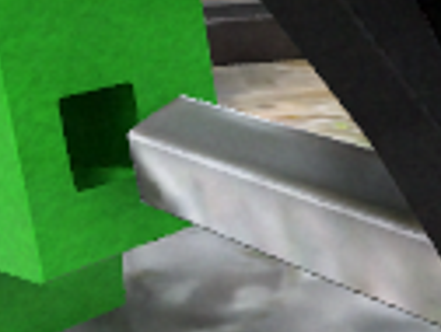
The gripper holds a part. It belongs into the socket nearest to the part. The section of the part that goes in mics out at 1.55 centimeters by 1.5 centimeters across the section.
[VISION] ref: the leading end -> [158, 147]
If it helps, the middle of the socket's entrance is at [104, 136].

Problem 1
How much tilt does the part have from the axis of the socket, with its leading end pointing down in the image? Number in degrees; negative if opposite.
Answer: -14
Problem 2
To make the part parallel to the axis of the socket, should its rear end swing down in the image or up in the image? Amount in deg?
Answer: up, 14°
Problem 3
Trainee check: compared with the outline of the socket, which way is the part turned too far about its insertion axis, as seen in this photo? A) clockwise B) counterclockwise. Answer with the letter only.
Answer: B
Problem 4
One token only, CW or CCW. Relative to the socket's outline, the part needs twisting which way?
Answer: CW
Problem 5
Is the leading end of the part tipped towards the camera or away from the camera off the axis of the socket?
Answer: towards
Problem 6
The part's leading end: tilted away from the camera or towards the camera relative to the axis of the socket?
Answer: towards
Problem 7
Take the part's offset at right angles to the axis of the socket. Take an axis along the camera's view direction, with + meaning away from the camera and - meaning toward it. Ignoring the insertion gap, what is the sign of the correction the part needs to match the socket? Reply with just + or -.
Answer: -
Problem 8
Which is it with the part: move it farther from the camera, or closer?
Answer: Move it closer to the camera, 6.1 mm.
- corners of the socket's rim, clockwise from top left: [56, 98], [132, 80], [148, 170], [74, 193]
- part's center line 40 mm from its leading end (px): [361, 220]
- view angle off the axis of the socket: 34°
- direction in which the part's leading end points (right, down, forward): [-0.72, -0.29, 0.64]
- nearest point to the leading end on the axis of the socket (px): [131, 136]
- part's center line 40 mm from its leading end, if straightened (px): [337, 155]
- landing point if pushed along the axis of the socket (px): [131, 146]
